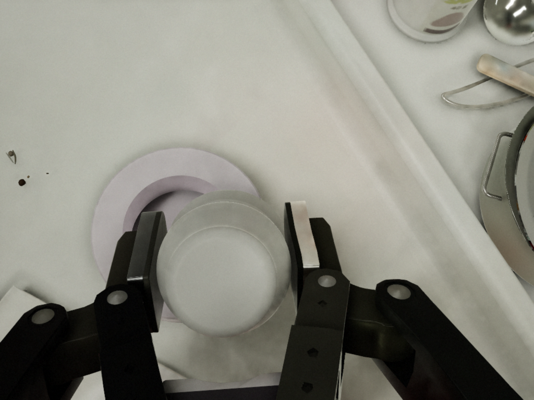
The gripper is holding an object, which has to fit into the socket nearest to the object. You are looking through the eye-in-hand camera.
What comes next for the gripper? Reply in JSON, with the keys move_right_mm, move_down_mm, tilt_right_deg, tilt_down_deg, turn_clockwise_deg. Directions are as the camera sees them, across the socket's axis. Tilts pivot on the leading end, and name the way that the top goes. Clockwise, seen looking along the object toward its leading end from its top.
{"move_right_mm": -19.0, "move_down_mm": -12.1, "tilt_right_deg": 2, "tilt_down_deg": -16, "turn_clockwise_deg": 0}
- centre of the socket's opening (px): [180, 229]
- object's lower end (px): [227, 250]
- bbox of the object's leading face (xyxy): [166, 189, 288, 311]
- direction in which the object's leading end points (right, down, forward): [-0.04, -0.03, 1.00]
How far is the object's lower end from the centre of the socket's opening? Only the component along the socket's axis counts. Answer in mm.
Unclear from nearly end-on: probably 18 to 43 mm. A side view would help.
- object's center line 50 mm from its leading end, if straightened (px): [230, 220]
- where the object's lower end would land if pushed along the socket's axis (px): [227, 260]
